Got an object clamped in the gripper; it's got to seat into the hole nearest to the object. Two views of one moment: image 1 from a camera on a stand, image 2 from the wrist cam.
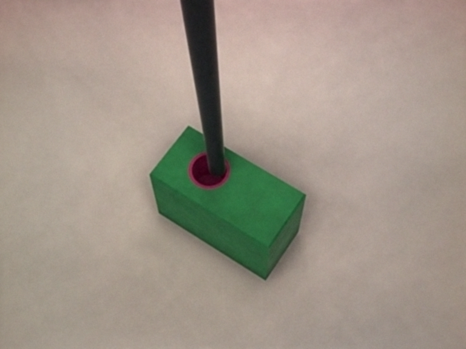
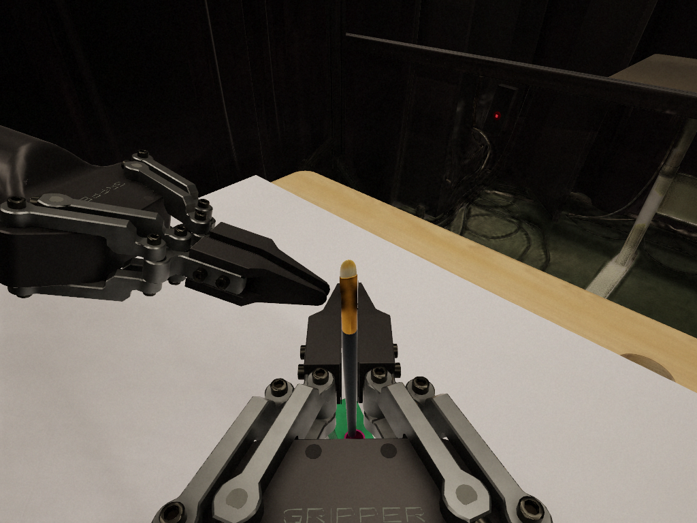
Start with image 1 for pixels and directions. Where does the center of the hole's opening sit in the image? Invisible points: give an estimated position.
(209, 170)

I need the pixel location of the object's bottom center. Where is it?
(217, 171)

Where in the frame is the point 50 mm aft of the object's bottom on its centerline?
(206, 75)

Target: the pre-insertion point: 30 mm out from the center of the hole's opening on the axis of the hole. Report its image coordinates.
(205, 124)

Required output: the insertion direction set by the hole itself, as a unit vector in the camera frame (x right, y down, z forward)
[0.00, 0.44, 0.90]

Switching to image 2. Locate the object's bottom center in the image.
(352, 434)

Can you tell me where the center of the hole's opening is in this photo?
(354, 438)

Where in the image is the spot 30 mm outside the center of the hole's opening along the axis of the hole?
(354, 411)

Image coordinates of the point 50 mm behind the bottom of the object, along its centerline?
(351, 393)

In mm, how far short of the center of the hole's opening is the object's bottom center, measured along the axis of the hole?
1.1 mm

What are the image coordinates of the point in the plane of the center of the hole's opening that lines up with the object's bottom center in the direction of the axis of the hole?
(352, 435)

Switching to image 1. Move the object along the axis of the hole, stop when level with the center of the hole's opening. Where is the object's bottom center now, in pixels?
(217, 172)

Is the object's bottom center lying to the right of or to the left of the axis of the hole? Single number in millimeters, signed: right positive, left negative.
2.7

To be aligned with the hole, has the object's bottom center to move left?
Yes

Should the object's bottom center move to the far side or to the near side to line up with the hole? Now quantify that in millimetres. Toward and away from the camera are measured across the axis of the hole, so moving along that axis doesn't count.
Far side, 1.2 mm

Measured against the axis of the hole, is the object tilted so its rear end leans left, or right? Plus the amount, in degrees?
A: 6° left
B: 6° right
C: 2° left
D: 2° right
C

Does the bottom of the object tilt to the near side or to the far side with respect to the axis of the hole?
Near side

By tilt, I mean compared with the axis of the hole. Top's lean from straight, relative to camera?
5° away from the camera.

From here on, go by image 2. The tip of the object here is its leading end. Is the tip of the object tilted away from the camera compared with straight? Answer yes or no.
yes

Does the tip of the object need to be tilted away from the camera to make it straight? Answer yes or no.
no
